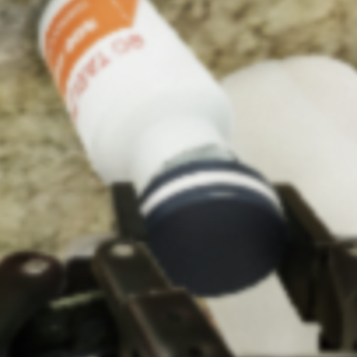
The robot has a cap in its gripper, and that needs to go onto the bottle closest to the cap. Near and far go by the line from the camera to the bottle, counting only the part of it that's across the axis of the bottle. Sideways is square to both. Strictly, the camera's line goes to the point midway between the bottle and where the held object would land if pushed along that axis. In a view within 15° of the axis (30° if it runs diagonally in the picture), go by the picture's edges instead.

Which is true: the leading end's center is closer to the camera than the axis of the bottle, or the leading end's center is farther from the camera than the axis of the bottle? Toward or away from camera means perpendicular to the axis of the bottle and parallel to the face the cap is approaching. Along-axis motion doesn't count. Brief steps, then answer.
Leading end at (204, 212), bottle at (192, 185)
Gap along the axis ≈ 15.6 mm
Pushed straight on, it lands at (181, 175)
Its miss has a component of 13.8 px closer to the camera
Scale that way ≈ 2.14 px/mm
Offset = 13.8 / 2.14 = 6.4 mm
Answer: Closer
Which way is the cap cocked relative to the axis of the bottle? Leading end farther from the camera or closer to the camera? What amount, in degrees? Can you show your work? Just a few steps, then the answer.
Leading end at (204, 212)
10 mm back along its center line: (210, 239)
If it were straight, that would be at (220, 238)
The difference has a component of 3.5 px closer to the camera
At about 2.17 px/mm, that's 3.5 / 2.17 = 1.6 mm
Its back end leans asin(1.6 / 10) = 9° that way, so its leading end points farther from the camera
Answer: 9 degrees farther
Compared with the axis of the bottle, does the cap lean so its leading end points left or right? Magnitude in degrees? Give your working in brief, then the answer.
Leading end at (204, 212)
10 mm back along its center line: (210, 239)
If it were straight, that would be at (220, 238)
The difference has a component of 8.9 px left
At about 3.78 px/mm, that's 8.9 / 3.78 = 2.4 mm
Its back end leans asin(2.4 / 10) = 14° that way, so its leading end points right
Answer: 14 degrees right
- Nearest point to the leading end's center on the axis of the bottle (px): (216, 221)
